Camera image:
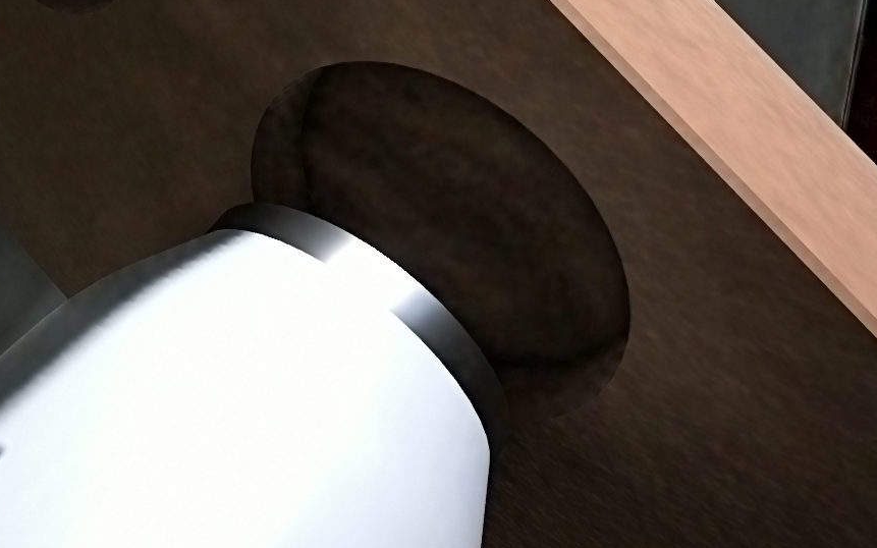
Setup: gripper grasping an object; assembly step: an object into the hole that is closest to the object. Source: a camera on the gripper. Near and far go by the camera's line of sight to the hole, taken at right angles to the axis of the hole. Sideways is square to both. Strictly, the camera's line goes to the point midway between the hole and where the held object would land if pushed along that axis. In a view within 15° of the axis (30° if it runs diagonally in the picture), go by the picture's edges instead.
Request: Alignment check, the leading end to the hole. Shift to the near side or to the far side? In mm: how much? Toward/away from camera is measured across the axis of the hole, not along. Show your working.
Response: Leading end at (345, 340), hole at (407, 260)
Gap along the axis ≈ 6.6 mm
Pushed straight in, it lands at (375, 306)
Its miss has a component of 55.4 px to the far side
Scale that way ≈ 5.01 px/mm
Offset = 55.4 / 5.01 = 11.1 mm
=> 11.1 mm to the near side
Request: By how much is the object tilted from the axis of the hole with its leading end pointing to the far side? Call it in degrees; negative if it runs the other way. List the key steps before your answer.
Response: If it were straight, the object would be seen about 59° from end-on
It's seen about 67° from end-on
Its rear end leans 67 - 59 = 8° to the far side, so its leading end points to the near side
=> -8
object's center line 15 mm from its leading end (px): (265, 442)
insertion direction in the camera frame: [0.59, -0.50, 0.63]
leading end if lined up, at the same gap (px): (375, 295)
